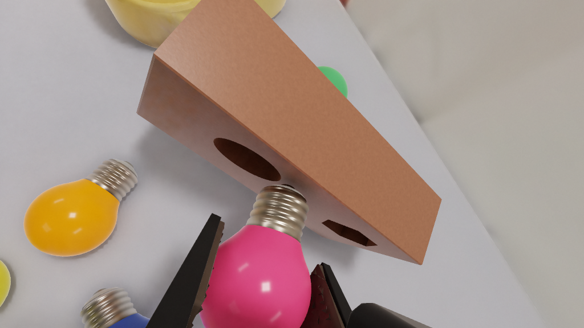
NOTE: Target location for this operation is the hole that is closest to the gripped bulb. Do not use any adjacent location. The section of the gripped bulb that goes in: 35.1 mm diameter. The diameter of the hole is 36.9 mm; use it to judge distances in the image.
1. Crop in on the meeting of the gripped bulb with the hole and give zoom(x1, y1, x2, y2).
zoom(90, 8, 410, 328)
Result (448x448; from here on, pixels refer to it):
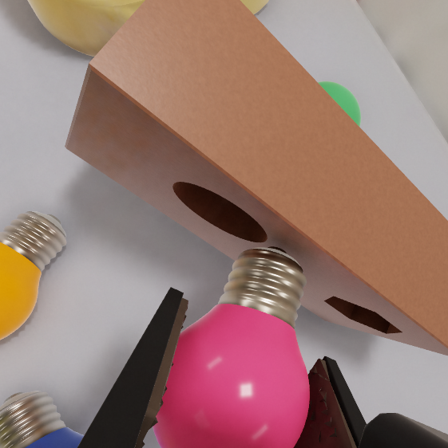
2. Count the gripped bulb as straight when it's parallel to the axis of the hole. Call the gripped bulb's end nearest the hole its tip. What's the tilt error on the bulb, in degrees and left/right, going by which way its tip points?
8.2° left
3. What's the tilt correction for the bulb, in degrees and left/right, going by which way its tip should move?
8.2° right
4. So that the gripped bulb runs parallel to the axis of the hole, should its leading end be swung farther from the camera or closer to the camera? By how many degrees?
Closer, 10.8 degrees
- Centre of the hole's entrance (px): (219, 214)
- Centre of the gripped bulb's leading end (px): (277, 250)
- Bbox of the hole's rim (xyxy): [172, 181, 267, 242]
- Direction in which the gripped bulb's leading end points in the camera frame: [0.27, -0.83, 0.49]
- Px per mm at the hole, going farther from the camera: 0.8
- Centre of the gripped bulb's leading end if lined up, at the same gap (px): (217, 219)
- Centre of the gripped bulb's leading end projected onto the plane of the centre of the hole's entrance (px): (280, 245)
